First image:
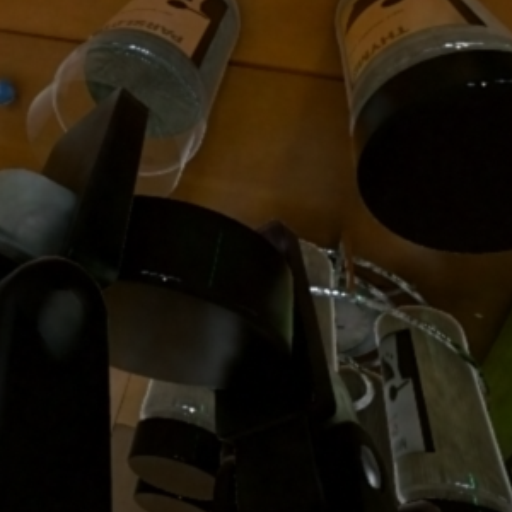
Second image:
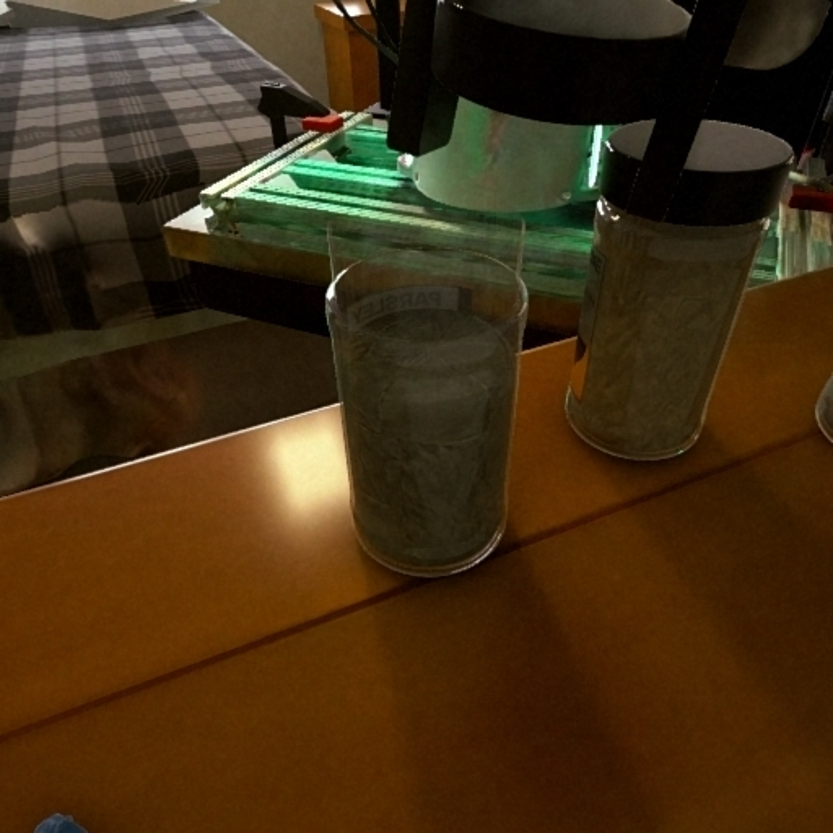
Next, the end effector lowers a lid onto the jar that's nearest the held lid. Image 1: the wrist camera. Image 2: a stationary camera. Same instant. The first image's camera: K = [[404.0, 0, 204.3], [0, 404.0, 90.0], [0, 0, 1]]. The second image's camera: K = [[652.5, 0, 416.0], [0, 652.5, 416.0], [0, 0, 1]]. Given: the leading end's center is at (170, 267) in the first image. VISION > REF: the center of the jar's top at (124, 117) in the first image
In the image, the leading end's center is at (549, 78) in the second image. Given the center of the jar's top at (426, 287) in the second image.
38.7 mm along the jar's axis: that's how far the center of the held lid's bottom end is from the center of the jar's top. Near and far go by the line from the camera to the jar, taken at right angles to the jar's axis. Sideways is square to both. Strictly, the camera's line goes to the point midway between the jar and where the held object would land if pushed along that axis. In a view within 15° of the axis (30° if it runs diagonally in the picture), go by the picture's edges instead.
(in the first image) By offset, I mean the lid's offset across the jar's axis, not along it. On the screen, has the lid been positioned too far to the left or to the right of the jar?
It has been positioned too far to the right.
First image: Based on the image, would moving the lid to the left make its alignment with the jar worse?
No
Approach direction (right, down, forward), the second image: [0.02, 0.77, 0.63]
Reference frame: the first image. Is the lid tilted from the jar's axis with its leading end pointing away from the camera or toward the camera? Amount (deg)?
Toward, 6 degrees
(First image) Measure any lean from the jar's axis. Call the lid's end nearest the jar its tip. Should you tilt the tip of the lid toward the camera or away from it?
away
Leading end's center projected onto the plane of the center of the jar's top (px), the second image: (530, 269)
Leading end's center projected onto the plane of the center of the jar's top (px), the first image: (211, 139)
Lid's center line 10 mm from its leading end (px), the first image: (157, 324)
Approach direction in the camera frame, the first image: [0.21, -0.51, 0.83]
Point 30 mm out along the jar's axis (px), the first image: (70, 198)
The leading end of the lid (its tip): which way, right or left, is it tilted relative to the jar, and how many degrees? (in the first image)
Left, 5°
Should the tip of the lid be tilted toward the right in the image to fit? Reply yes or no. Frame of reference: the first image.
yes
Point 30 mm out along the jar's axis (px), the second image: (424, 142)
